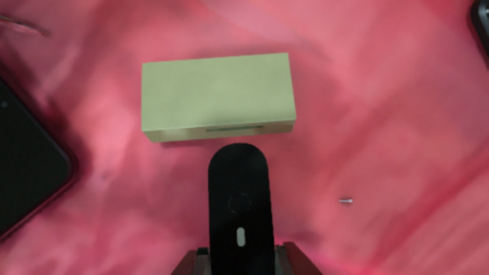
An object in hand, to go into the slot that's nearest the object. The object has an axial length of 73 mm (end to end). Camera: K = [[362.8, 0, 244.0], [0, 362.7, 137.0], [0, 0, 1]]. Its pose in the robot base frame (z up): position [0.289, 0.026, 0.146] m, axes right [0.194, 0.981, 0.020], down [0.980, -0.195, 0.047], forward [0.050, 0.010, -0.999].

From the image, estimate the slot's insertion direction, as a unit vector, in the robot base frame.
[-0.92, 0.11, -0.37]
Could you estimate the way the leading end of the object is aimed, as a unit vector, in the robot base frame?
[-0.91, 0.13, -0.40]
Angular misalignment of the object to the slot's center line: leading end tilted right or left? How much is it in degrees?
1° right
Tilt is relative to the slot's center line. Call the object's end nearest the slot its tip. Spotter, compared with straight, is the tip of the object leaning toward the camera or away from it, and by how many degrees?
Away from the camera, 2°
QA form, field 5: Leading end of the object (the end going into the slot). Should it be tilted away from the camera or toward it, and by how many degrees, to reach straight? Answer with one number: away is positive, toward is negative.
-2°
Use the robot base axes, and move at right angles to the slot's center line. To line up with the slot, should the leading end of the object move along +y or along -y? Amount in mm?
0.8 mm -y
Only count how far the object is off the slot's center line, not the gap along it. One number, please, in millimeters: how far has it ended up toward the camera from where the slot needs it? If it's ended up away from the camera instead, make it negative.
+11.6 mm
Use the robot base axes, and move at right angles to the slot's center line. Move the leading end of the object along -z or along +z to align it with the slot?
-z
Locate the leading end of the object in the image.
[236, 143]
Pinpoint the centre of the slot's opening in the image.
[234, 128]
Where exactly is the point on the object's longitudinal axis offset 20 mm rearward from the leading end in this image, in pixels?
[240, 212]
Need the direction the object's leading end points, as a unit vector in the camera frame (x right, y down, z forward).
[-0.06, -0.93, 0.35]
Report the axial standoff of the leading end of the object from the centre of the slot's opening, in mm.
9.1
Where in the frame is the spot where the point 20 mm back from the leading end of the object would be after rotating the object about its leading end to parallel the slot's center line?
[241, 212]
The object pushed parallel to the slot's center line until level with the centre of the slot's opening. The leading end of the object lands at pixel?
[234, 115]
